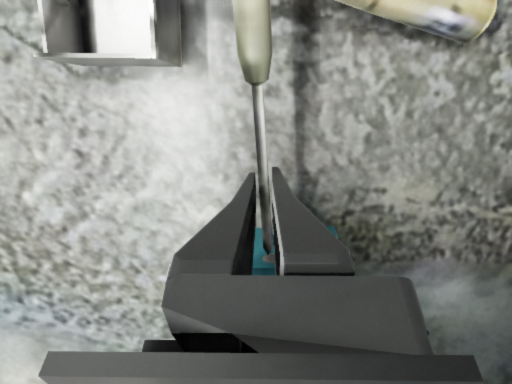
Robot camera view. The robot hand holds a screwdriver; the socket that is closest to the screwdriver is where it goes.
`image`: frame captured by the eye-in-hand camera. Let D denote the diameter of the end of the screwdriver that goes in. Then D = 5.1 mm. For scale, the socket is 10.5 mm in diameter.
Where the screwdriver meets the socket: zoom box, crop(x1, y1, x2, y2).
crop(240, 180, 340, 280)
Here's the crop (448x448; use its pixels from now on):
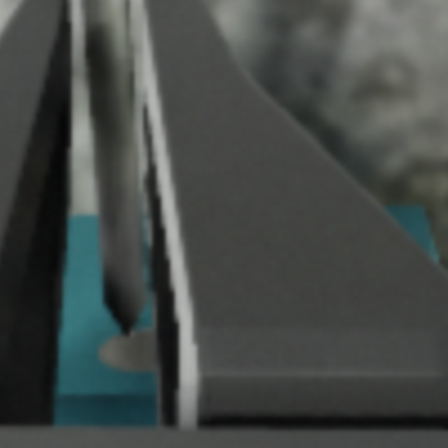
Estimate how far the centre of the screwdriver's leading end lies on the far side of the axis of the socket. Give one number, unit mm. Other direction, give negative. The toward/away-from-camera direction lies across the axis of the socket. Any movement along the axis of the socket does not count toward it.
0
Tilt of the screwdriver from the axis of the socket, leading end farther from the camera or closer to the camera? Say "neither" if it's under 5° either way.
farther
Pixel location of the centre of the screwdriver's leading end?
(128, 333)
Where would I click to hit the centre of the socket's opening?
(148, 349)
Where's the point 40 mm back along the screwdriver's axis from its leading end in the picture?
(107, 39)
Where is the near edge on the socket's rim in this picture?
(150, 369)
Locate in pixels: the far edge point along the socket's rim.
(147, 331)
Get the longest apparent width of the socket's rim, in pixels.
90 px
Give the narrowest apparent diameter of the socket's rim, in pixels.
38 px
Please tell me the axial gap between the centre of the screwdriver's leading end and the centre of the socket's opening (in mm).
2 mm
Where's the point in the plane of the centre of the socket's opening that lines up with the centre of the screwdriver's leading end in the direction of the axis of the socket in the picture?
(129, 349)
